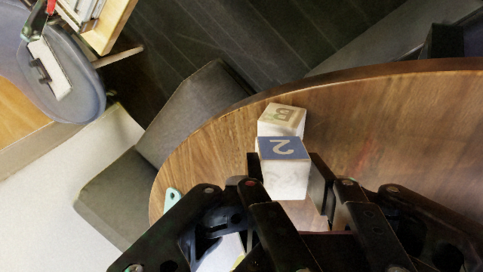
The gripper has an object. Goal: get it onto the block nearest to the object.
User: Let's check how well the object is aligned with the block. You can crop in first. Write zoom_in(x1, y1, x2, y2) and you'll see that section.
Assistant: zoom_in(220, 100, 340, 220)
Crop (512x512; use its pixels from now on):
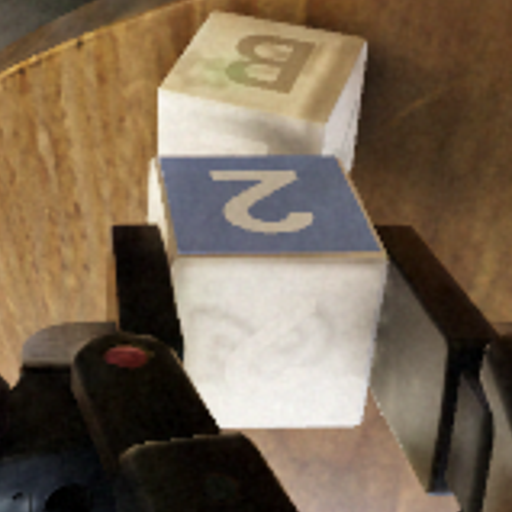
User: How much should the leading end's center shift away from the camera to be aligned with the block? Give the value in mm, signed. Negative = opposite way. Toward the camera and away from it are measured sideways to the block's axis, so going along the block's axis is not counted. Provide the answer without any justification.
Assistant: 2.9
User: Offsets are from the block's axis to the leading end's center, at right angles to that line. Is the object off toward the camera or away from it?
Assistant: toward
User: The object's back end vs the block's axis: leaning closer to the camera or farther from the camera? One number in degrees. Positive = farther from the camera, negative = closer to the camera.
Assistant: -18
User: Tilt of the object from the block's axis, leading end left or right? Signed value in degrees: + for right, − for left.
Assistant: -22
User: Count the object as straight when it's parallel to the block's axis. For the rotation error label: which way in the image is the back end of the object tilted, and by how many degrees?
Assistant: Right, 22°
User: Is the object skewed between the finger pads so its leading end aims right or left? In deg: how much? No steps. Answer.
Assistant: 0°
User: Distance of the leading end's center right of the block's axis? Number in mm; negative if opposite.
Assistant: 4.7
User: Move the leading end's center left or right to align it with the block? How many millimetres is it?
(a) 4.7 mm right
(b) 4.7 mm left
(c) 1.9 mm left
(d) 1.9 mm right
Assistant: b
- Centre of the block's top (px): (235, 177)
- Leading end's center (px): (237, 234)
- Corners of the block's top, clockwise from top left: (155, 88), (327, 124), (312, 262), (155, 222)
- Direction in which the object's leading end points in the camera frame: [-0.05, -0.47, 0.88]
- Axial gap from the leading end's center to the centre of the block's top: 15.6 mm
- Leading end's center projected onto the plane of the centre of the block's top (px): (266, 178)
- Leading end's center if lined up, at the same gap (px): (205, 232)
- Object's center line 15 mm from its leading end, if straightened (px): (207, 294)
